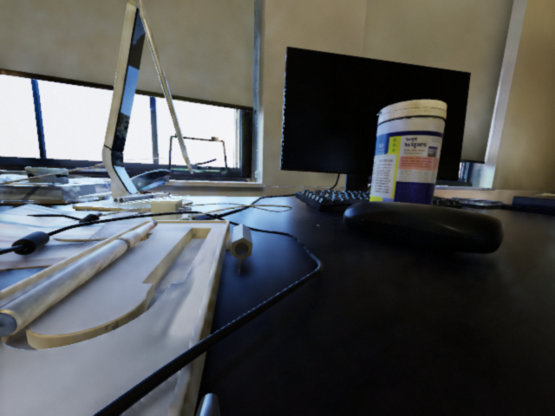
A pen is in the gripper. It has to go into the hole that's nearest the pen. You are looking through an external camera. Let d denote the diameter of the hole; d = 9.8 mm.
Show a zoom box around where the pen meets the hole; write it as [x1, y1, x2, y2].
[100, 126, 390, 416]
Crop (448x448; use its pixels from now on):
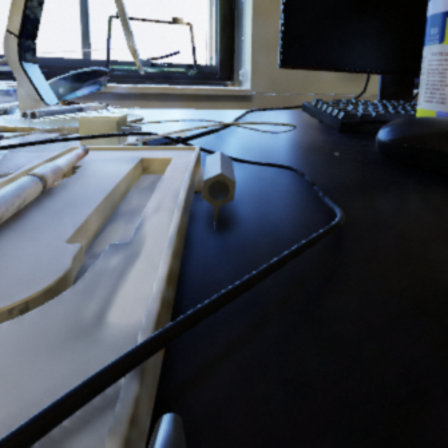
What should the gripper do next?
Tilt the pen's rear end 2.3 degrees left and 2.8 degrees farther from the camera, pivoting on its leading end. Move the pen 8.2 mm right and 4.6 mm closer to the camera. Then guide it straight in.
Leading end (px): x=169, y=424
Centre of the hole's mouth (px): x=218, y=190
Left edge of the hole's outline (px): x=207, y=190
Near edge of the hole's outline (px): x=219, y=180
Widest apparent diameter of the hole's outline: 22 px
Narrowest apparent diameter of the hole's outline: 20 px
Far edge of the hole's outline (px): x=218, y=200
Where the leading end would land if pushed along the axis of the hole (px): x=200, y=199
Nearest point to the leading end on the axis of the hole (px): x=223, y=394
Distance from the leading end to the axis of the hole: 9.4 mm
